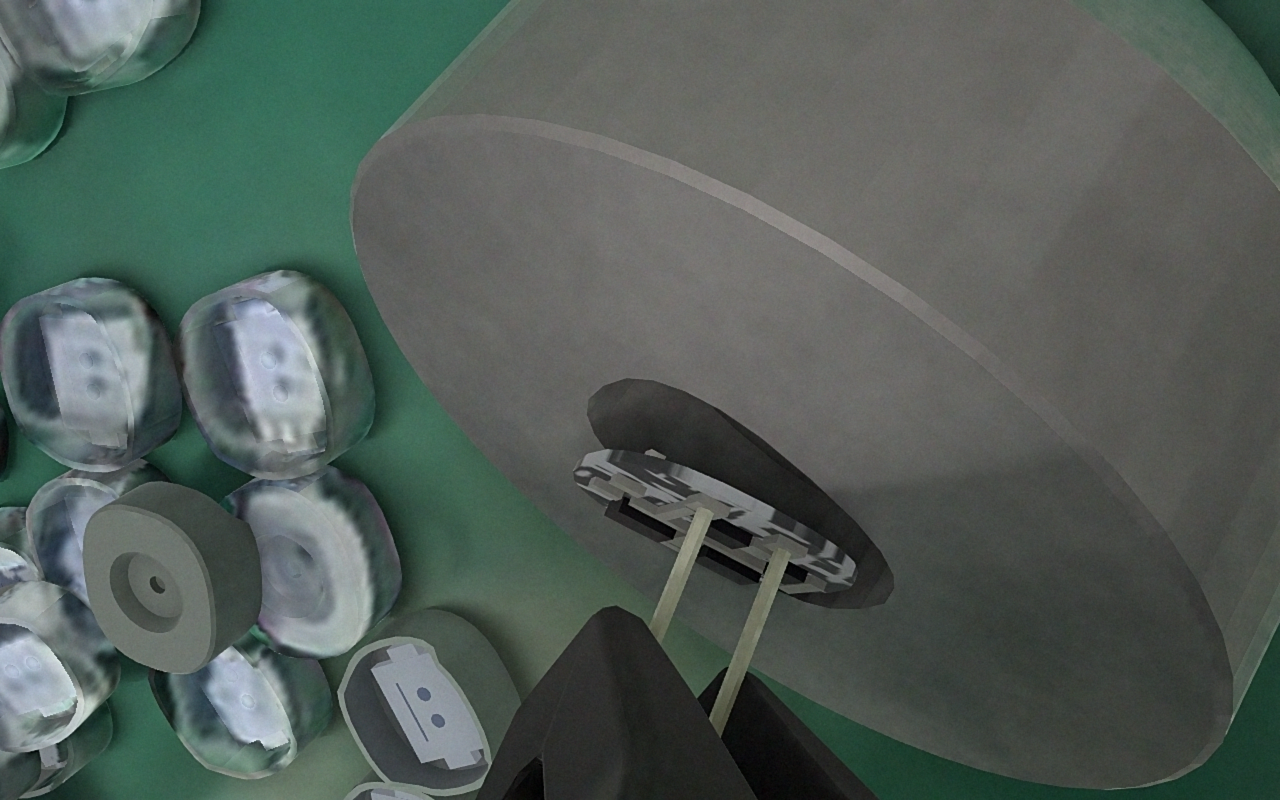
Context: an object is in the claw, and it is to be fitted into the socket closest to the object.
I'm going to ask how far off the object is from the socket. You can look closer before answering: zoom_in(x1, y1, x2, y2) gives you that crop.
zoom_in(460, 250, 1010, 800)
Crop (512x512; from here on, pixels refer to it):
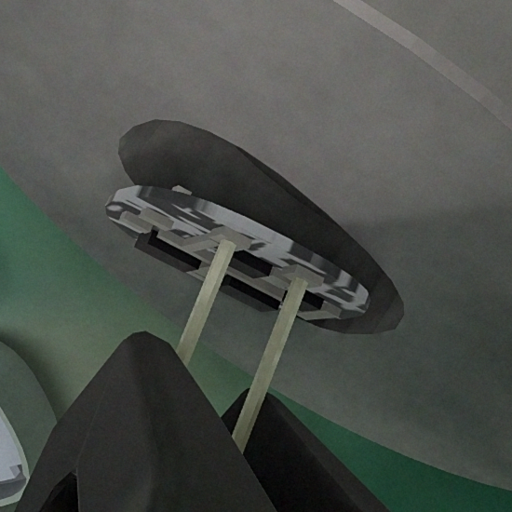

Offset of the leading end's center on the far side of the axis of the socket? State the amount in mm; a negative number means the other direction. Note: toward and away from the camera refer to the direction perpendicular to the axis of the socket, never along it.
-1.7

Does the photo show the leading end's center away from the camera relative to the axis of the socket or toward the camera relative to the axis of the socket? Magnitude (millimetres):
Toward, 1.7 mm

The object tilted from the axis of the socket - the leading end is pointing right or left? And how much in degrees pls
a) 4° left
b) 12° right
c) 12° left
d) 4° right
c

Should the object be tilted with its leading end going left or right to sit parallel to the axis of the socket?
Right

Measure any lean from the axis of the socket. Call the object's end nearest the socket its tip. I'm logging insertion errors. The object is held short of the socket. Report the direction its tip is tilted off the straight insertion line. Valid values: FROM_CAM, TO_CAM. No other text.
TO_CAM

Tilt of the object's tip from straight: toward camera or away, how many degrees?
Toward, 5°
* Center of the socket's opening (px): [255, 232]
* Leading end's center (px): [242, 237]
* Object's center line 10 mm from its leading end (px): [203, 335]
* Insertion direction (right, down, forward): [0.56, -0.74, 0.38]
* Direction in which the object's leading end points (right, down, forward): [0.38, -0.87, 0.31]
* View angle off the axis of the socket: 69°
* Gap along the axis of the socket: 1.8 mm
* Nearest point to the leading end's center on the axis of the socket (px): [245, 247]
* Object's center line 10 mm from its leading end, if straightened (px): [183, 321]
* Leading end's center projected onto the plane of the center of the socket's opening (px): [252, 222]
